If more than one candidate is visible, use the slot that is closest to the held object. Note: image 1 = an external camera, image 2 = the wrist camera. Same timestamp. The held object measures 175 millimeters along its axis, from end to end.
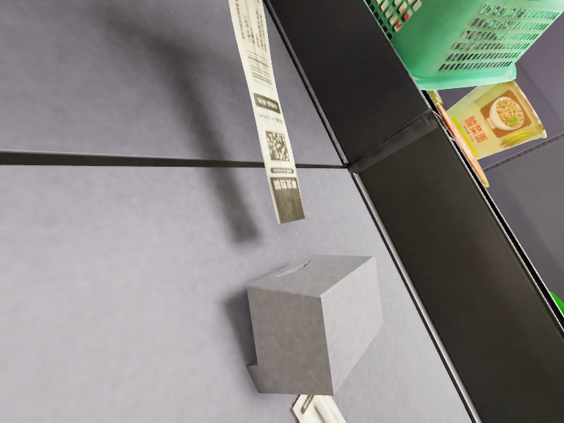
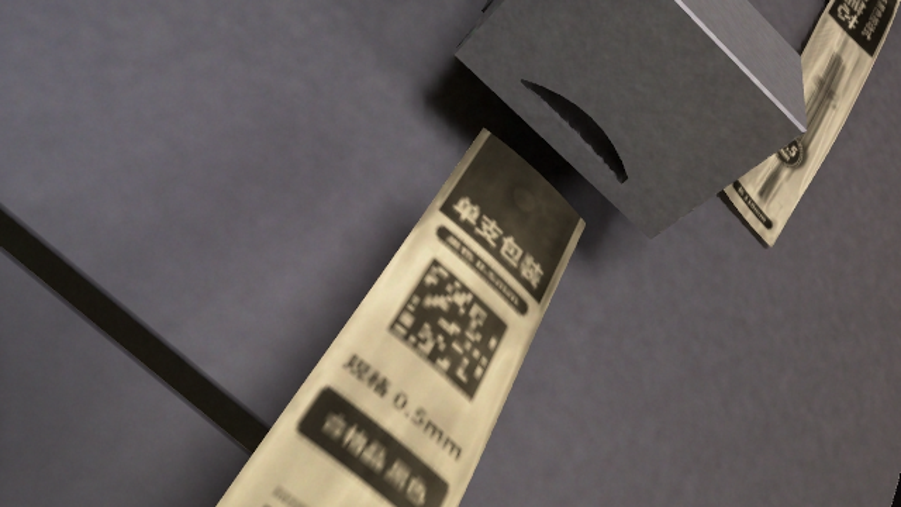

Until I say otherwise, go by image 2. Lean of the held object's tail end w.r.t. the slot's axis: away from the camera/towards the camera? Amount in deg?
away, 5°

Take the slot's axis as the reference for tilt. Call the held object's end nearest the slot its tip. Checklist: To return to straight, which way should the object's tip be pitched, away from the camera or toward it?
The tip should be pitched 5° away from the camera.

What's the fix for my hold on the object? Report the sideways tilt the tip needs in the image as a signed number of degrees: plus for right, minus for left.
-3°

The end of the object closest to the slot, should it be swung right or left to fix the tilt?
It should be swung left.

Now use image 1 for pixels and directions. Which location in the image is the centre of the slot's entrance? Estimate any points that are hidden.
x=297, y=268

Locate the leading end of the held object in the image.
x=294, y=221

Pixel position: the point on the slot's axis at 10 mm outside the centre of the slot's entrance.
x=295, y=249

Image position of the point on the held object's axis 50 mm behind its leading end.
x=275, y=132

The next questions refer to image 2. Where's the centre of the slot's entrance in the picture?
x=581, y=125

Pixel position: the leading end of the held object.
x=537, y=174

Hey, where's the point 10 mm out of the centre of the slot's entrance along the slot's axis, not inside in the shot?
x=572, y=147

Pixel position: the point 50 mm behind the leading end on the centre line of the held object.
x=431, y=362

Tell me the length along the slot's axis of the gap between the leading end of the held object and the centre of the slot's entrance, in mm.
24.9 mm

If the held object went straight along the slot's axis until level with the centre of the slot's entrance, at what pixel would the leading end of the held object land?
x=563, y=116

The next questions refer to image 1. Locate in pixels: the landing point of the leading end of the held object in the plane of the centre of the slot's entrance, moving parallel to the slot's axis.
x=300, y=265

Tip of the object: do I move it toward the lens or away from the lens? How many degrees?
Away from the lens, 5°

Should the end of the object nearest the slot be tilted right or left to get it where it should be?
left
